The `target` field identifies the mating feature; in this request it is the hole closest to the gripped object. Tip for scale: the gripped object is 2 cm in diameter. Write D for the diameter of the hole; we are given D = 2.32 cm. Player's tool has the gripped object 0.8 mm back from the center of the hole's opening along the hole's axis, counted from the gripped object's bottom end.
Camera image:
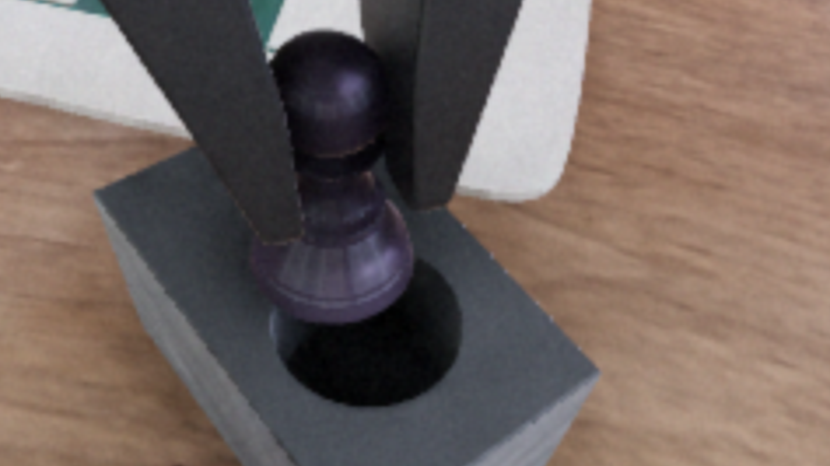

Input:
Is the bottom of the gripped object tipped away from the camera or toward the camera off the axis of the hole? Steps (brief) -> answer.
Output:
If it were straight, the gripped object would be seen about 36° from end-on
It's seen about 39° from end-on
Its top leans 39 - 36 = 3° away from the camera, so its bottom points toward the camera
Final answer: Toward
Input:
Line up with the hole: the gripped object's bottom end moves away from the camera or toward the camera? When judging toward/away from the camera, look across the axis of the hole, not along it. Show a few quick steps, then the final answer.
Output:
Bottom at (333, 258), hole at (368, 320)
Gap along the axis ≈ 0.8 mm
Pushed straight in, it lands at (333, 262)
Its miss has a component of 57.0 px away from the camera
Scale that way ≈ 6.79 px/mm
Offset = 57.0 / 6.79 = 8.4 mm
Final answer: Toward
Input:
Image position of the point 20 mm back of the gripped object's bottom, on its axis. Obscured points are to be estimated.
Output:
(329, 137)
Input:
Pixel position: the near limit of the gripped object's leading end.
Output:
(329, 325)
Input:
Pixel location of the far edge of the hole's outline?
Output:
(370, 243)
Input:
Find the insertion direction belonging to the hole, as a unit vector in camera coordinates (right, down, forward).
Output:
[-0.13, 0.49, 0.86]
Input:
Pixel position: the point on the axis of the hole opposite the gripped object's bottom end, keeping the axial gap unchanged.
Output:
(368, 317)
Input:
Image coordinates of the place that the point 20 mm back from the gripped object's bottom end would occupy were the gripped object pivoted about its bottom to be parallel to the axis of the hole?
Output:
(333, 144)
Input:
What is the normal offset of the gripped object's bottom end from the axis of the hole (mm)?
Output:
9.6
